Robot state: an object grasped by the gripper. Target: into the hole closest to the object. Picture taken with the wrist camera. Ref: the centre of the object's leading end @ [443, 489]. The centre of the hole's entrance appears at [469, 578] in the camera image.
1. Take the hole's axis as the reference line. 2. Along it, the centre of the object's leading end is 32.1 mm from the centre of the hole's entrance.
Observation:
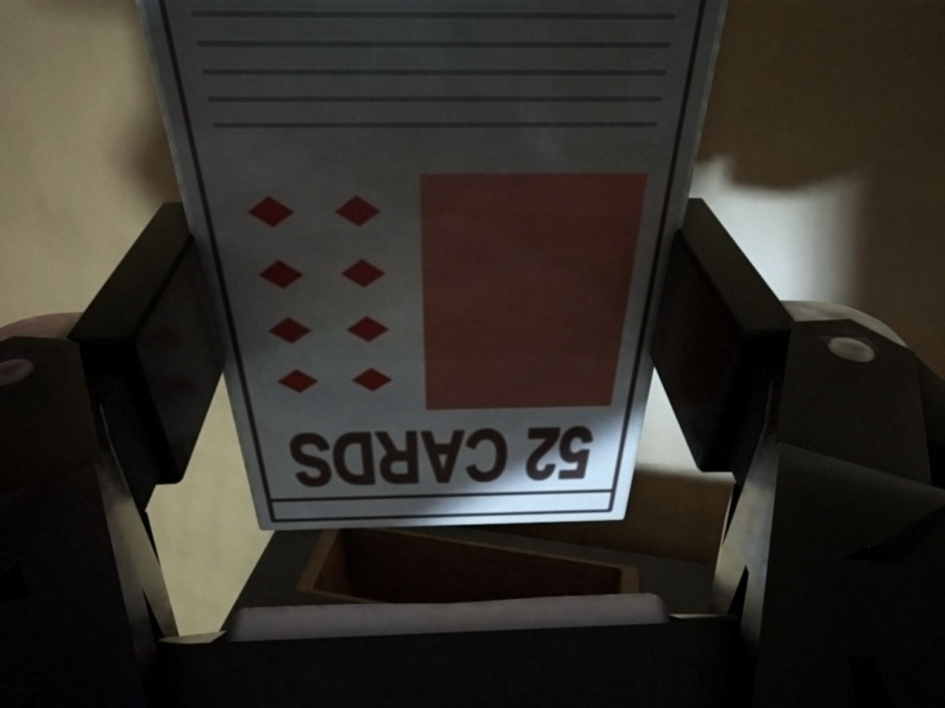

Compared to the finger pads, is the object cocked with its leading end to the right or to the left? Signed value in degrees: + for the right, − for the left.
0
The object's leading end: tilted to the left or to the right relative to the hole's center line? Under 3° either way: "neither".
neither
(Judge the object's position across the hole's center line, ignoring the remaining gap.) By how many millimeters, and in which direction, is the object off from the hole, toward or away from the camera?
4.6 mm toward the camera
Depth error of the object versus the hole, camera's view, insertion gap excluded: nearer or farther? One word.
nearer
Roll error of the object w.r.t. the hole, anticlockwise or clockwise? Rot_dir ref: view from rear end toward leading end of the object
Anticlockwise
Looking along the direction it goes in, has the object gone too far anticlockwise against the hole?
Yes
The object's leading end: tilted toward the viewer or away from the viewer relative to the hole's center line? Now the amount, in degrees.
Away, 1°
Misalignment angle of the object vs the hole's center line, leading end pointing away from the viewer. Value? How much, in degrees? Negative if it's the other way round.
1
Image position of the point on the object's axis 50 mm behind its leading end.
[440, 249]
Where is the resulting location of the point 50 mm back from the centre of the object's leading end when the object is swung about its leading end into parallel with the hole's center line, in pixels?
[436, 247]
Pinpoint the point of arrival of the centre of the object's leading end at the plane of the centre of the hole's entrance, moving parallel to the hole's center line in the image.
[446, 597]
